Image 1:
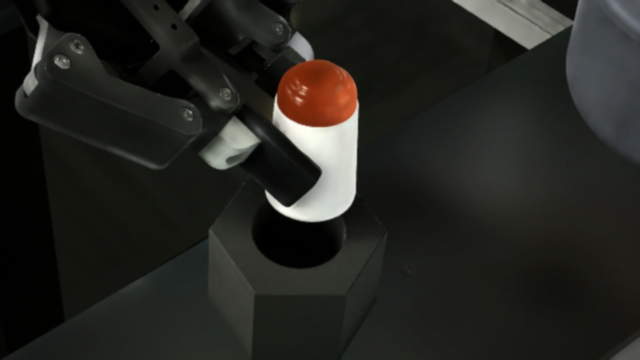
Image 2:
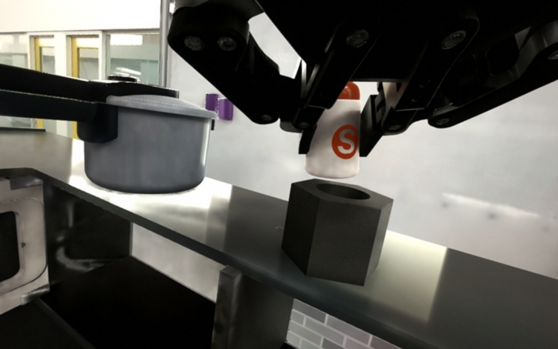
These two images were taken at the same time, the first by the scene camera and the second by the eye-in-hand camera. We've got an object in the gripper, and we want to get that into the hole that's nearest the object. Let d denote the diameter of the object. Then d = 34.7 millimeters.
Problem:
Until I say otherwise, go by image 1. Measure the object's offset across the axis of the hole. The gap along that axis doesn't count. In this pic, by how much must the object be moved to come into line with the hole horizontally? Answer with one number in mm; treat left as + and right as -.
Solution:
+3 mm
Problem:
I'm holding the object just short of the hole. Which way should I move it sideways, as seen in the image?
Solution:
Left.
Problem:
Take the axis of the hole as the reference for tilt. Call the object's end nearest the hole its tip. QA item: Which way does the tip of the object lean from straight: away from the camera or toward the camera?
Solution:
The tip leans 8.4° toward the camera.
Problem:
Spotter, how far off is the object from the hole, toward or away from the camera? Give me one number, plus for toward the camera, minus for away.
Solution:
-9 mm
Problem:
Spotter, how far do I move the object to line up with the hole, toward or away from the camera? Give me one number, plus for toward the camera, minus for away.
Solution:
+9 mm
